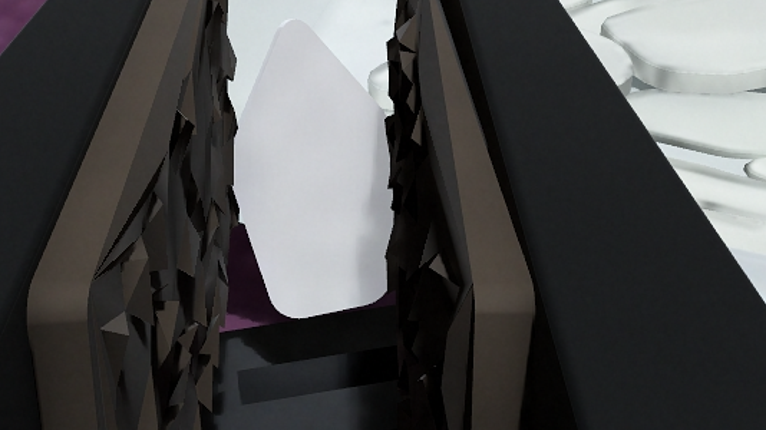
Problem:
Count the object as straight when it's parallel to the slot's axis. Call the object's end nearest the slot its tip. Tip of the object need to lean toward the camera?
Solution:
No
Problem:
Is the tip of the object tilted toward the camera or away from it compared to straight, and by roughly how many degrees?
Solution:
Toward the camera, 6°
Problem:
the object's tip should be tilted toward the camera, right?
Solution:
no
